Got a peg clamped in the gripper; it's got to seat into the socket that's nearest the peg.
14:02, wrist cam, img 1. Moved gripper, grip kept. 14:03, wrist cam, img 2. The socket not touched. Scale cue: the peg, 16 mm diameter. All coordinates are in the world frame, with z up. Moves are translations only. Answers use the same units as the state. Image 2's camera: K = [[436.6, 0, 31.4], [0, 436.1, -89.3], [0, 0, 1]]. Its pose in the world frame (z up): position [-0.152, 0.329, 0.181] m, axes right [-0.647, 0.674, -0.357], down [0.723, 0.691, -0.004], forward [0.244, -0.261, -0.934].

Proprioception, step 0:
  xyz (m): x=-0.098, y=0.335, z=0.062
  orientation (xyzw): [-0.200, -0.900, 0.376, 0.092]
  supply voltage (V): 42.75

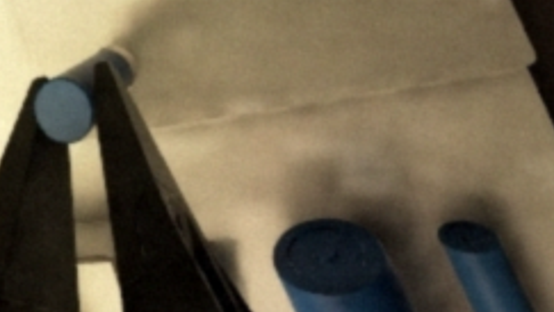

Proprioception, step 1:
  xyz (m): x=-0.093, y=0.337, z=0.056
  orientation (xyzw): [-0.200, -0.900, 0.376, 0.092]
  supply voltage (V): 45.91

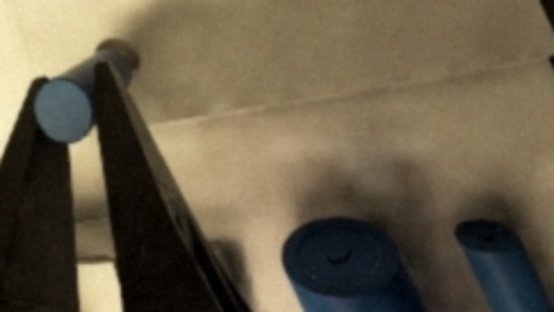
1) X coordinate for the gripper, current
-0.093 m

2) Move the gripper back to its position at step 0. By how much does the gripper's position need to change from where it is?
x=-0.005, y=-0.002, z=0.006

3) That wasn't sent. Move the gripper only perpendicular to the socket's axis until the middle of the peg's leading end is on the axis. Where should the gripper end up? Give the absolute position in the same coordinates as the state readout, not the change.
x=-0.096, y=0.336, z=0.056

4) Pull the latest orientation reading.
[-0.200, -0.900, 0.376, 0.092]
